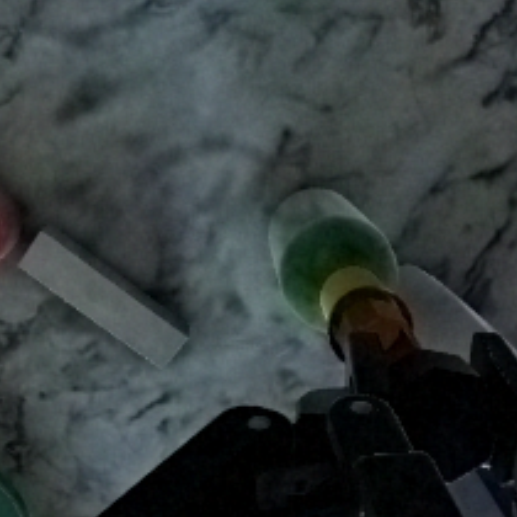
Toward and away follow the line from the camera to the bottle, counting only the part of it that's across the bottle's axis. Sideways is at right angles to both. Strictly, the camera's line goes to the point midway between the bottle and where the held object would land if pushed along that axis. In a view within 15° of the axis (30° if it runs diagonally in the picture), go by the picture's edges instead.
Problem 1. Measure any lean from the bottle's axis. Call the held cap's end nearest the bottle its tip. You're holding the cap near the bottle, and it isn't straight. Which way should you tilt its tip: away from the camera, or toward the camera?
toward
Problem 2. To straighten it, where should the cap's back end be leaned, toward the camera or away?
It should be leaned away from the camera.
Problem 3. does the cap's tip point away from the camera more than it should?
yes
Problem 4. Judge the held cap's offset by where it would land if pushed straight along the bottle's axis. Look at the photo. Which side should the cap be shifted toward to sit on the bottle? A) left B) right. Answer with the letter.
A
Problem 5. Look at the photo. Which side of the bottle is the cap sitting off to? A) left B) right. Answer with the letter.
B
